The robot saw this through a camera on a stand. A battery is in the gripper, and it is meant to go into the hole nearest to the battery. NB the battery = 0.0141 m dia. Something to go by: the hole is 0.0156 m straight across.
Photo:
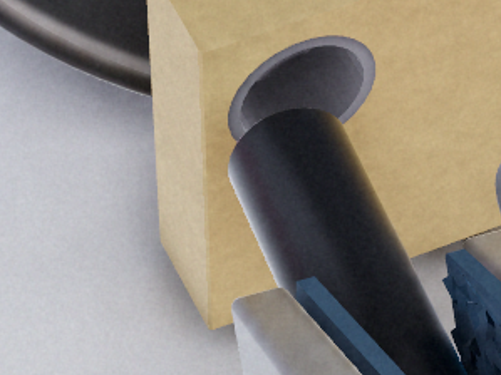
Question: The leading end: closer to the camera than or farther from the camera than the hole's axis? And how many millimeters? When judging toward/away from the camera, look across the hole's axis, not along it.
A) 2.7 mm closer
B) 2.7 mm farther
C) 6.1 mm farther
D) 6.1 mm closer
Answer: D
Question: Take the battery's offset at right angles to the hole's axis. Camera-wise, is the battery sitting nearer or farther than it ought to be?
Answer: nearer
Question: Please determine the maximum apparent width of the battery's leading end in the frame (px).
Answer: 120
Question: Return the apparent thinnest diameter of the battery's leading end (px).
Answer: 82
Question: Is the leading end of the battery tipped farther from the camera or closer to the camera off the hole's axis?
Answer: Farther
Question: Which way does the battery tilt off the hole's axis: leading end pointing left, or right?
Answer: Right
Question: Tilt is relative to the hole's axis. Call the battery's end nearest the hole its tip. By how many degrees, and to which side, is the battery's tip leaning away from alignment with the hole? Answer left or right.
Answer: 4 degrees, right
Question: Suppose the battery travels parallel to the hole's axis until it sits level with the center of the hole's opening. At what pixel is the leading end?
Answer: (250, 89)
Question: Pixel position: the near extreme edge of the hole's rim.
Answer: (281, 59)
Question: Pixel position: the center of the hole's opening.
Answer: (302, 95)
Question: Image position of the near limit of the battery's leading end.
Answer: (261, 108)
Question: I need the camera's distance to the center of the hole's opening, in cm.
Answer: 37.7 cm
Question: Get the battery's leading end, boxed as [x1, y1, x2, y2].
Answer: [225, 99, 339, 189]
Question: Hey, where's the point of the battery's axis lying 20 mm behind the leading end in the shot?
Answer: (340, 265)
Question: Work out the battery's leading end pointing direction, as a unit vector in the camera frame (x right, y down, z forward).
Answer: [-0.35, -0.65, 0.67]
